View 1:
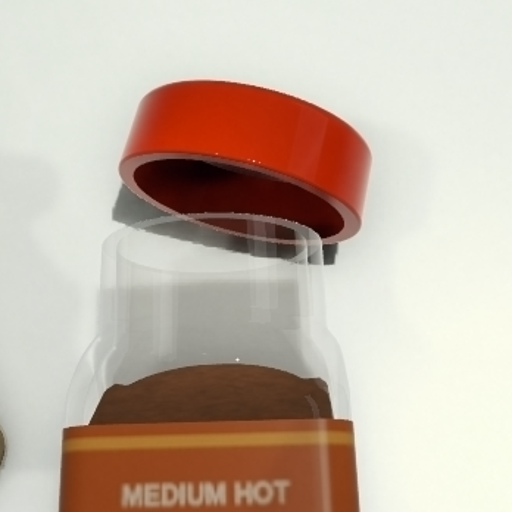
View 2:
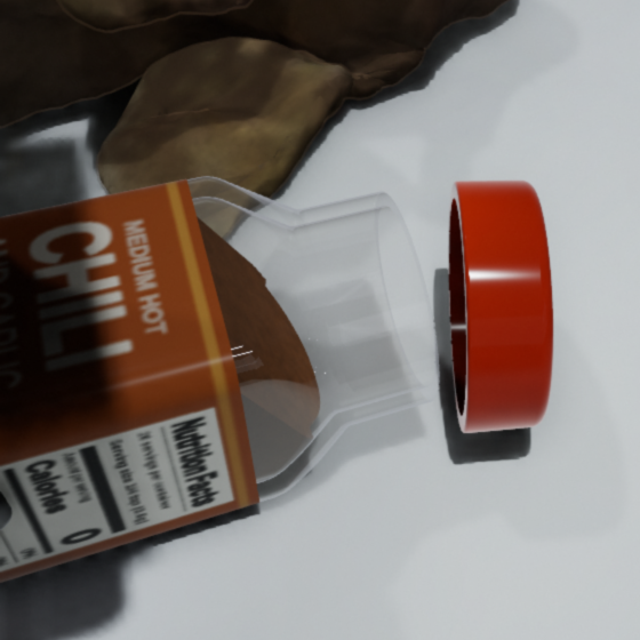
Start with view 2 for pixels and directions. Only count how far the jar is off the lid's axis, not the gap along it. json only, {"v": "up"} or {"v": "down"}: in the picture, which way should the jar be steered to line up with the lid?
{"v": "down"}
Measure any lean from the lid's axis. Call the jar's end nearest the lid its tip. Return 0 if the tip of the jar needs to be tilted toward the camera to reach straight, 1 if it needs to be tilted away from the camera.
0
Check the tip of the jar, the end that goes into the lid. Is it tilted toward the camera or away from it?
Away from it
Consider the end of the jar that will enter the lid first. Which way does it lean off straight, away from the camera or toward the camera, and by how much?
Away from the camera, 10°
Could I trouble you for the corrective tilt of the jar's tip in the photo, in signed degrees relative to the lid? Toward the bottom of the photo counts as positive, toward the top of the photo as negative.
+11°
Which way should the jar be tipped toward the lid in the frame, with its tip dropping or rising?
dropping
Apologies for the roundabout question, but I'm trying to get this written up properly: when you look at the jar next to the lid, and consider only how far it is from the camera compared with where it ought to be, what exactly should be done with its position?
Move it closer to the camera
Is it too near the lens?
No
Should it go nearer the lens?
Yes
